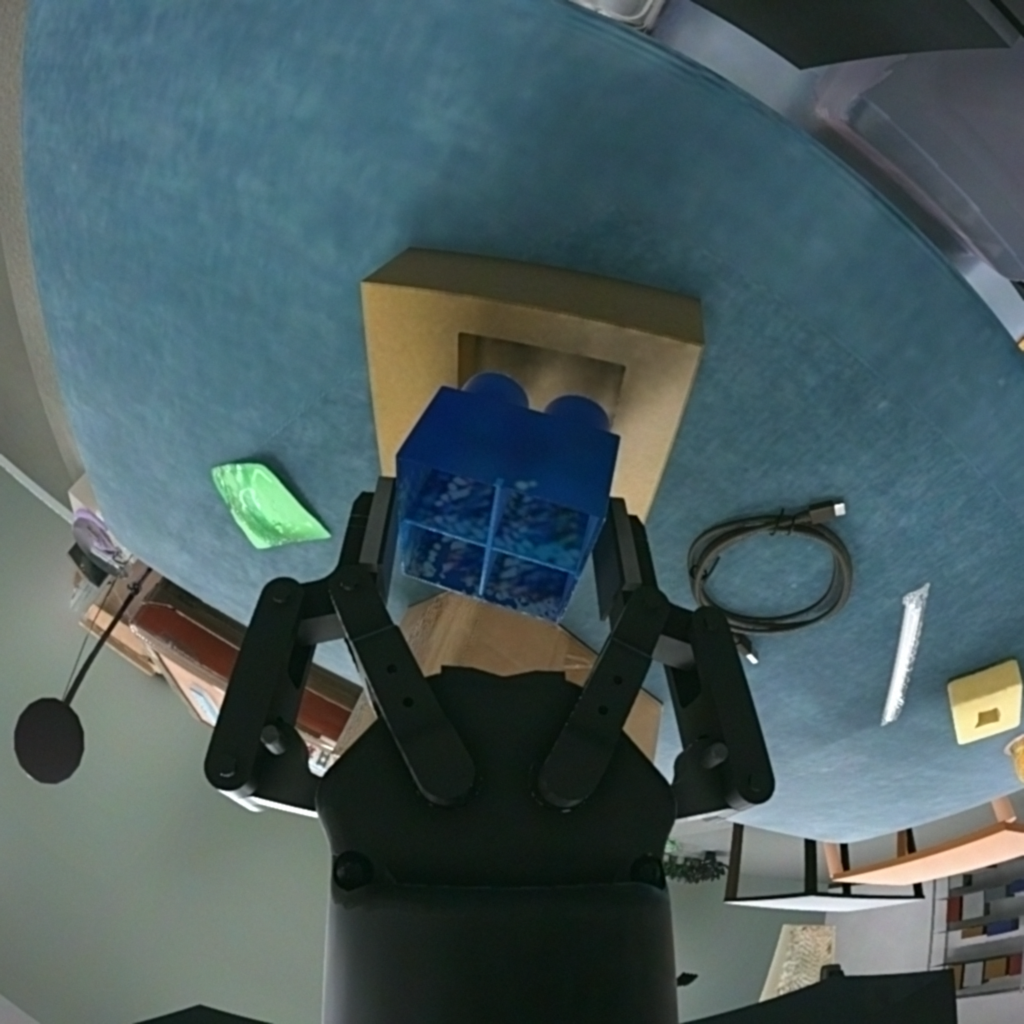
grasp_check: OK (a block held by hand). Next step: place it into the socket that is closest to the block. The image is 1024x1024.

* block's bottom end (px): [530, 439]
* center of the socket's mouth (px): [532, 416]
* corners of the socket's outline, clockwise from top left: [458, 331], [626, 365], [596, 492], [457, 458]
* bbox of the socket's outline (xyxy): [457, 331, 626, 492]
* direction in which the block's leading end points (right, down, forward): [0.27, -0.71, 0.65]
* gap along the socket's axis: 12.7 mm
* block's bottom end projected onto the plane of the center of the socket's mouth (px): [537, 422]
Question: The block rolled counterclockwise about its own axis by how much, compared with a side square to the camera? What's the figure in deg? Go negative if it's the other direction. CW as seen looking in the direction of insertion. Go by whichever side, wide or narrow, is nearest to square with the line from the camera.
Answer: 7
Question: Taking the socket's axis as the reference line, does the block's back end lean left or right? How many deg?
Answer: 1° right
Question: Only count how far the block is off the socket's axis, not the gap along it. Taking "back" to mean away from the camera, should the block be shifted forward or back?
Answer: forward
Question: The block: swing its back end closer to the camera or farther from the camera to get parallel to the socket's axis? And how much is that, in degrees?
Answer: 1° closer
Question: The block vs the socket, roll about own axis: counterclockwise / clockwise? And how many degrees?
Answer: 4° clockwise
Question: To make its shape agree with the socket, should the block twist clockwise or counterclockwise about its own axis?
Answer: counterclockwise
